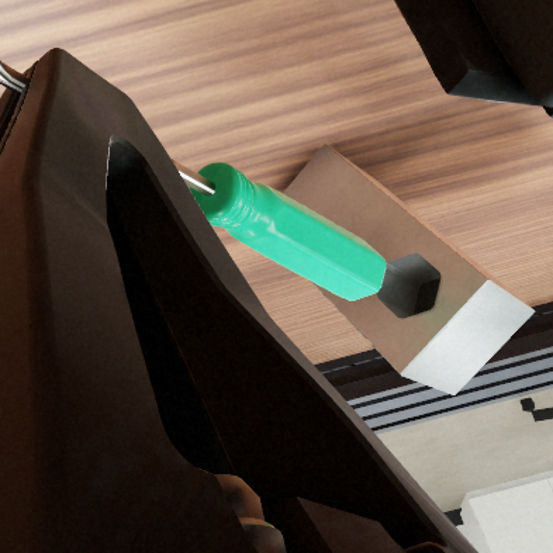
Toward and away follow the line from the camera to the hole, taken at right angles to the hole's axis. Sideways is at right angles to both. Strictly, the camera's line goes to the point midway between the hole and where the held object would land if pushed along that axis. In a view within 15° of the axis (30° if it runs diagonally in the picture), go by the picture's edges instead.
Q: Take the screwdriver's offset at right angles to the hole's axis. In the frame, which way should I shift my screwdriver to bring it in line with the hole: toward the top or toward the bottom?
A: top

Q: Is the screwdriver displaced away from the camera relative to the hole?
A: No

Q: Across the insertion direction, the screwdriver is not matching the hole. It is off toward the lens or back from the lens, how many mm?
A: Toward the lens, 1.7 mm.

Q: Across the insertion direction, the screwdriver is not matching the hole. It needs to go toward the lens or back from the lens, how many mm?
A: Back from the lens, 1.7 mm.
